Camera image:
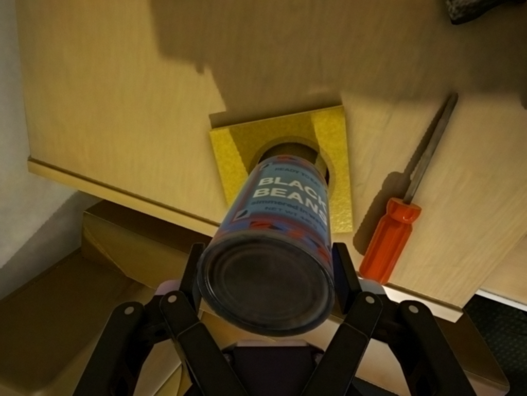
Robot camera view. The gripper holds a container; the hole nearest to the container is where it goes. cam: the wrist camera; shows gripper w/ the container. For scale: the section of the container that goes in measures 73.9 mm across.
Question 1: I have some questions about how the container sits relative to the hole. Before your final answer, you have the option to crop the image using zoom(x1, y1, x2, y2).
zoom(180, 90, 440, 350)
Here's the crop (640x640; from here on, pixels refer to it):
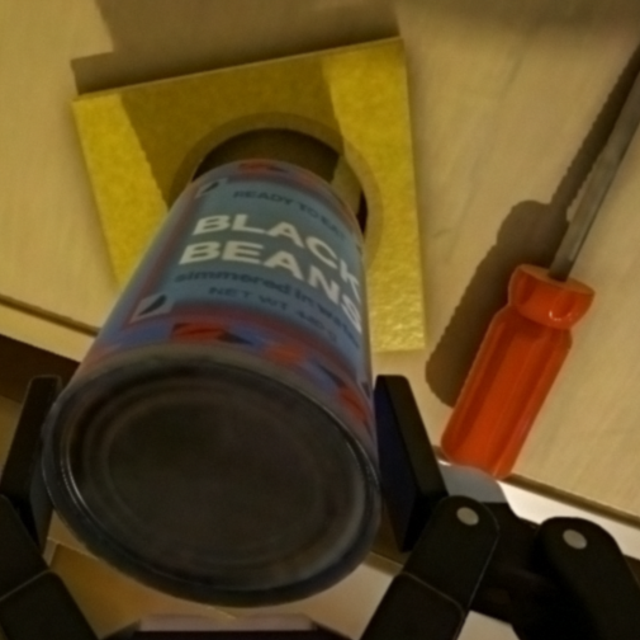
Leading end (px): (261, 254)
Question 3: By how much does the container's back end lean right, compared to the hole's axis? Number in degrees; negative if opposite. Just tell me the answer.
2
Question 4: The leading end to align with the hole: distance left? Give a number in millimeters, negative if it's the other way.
-0.1
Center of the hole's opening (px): (272, 221)
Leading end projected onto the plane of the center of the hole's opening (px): (268, 231)
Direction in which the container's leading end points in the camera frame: [0.19, -0.47, 0.86]
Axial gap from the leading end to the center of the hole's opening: 26.1 mm
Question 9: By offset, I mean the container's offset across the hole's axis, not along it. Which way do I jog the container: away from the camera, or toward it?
toward
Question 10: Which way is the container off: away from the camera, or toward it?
away
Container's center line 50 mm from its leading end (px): (242, 331)
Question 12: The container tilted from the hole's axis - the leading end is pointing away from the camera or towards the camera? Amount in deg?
Towards, 5°
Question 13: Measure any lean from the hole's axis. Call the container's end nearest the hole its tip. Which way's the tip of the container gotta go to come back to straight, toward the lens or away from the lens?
Away
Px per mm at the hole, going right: 2.5
